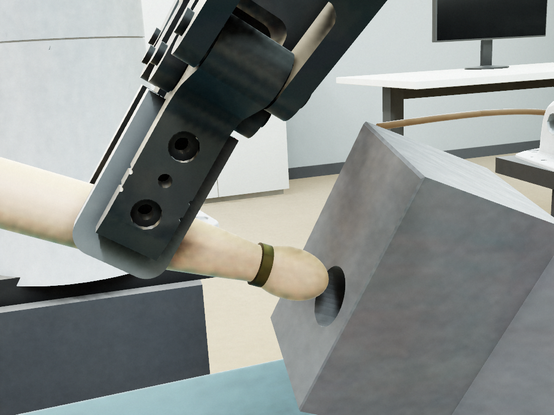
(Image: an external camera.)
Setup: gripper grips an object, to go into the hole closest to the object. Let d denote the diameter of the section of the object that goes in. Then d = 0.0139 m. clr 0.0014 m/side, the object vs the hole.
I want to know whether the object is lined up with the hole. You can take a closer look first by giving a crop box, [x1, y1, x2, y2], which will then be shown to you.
[130, 175, 370, 415]
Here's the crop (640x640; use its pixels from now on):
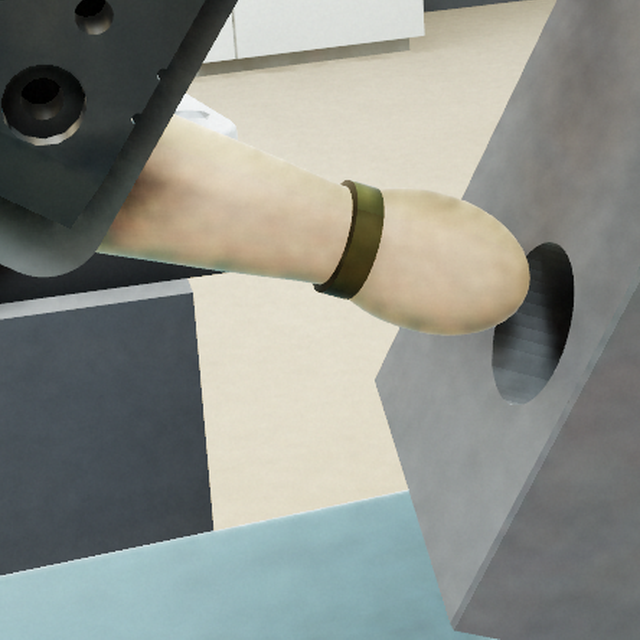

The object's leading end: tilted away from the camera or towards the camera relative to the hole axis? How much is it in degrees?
1° towards

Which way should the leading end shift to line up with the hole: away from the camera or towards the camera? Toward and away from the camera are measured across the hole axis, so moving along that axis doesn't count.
Towards

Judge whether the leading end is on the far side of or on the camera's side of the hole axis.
Far side

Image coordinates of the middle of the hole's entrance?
[531, 323]

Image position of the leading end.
[522, 288]

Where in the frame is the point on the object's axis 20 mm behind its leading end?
[340, 237]

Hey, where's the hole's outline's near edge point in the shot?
[568, 334]

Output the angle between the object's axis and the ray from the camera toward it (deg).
65

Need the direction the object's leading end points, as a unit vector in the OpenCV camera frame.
[0.90, 0.28, 0.32]

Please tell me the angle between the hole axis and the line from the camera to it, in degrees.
64

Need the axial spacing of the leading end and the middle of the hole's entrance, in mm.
1.4

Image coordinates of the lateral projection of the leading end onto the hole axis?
[519, 319]

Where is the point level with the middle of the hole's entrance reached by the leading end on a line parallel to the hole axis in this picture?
[535, 291]
